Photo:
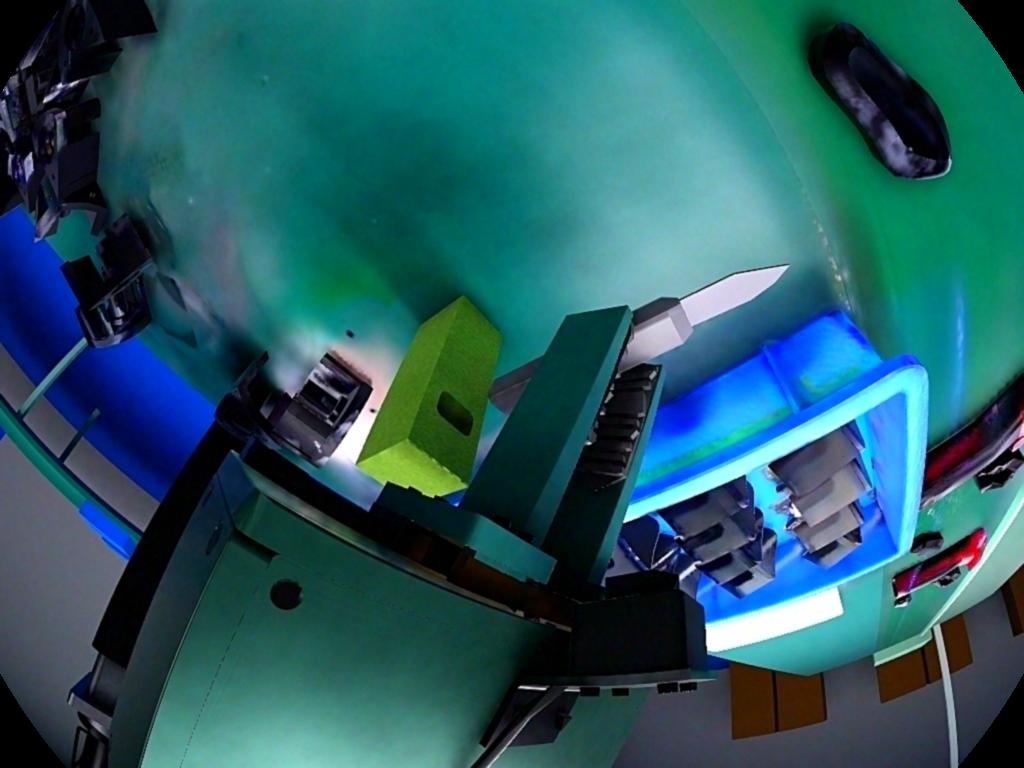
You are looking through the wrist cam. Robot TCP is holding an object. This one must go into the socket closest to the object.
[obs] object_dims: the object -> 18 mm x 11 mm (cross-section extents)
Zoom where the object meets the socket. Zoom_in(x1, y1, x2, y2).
zoom_in(420, 360, 540, 480)
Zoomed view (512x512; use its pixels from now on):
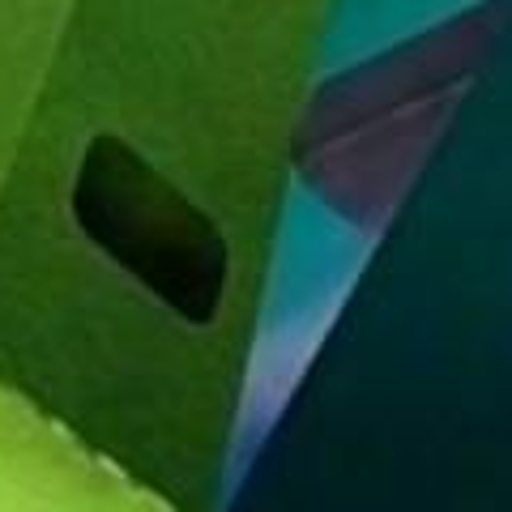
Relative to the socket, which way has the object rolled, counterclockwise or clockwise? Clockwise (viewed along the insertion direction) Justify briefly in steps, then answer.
Across its leading end, its midline runs from (339, 141) to (339, 221)
Matched to the socket, that would run from (345, 146) to (334, 216)
So it's rolled about 10° counterclockwise
Answer: counterclockwise
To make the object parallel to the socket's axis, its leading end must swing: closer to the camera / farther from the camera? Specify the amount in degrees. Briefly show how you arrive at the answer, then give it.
If it were straight, the object would be seen about 58° from end-on
It's seen about 61° from end-on
Its rear end leans 61 - 58 = 3° farther from the camera, so its leading end points closer to the camera
Answer: farther, 3°
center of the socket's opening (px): (153, 228)
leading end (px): (339, 180)
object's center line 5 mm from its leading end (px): (384, 159)
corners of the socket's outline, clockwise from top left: (97, 118), (233, 240), (209, 338), (64, 215)
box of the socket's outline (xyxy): [64, 118, 233, 338]
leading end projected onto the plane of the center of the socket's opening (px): (167, 263)
